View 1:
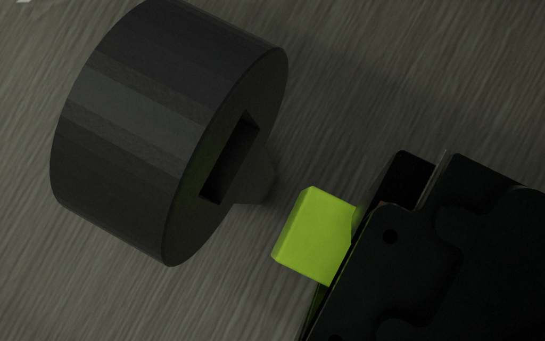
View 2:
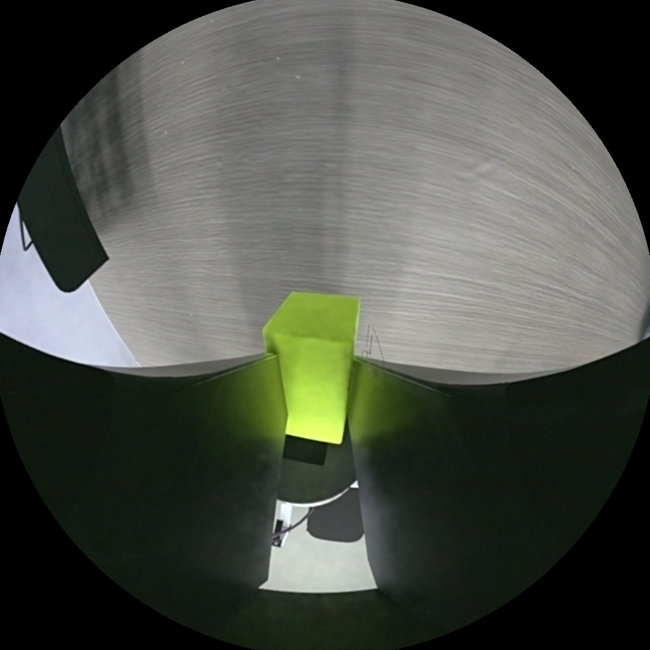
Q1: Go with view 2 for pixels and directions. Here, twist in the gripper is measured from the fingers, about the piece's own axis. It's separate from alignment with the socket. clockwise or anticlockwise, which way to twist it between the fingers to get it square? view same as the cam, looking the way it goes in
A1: anticlockwise
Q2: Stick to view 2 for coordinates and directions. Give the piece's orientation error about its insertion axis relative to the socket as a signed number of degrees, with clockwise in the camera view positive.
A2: 2°
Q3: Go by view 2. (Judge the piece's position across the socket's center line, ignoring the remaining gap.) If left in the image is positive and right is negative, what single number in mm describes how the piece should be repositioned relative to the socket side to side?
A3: +8.6 mm
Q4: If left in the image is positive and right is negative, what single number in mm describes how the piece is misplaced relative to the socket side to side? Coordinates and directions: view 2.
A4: -8.6 mm
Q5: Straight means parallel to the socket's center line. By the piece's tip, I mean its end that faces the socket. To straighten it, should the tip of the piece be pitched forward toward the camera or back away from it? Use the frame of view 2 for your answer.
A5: The tip should be pitched back away from the camera.
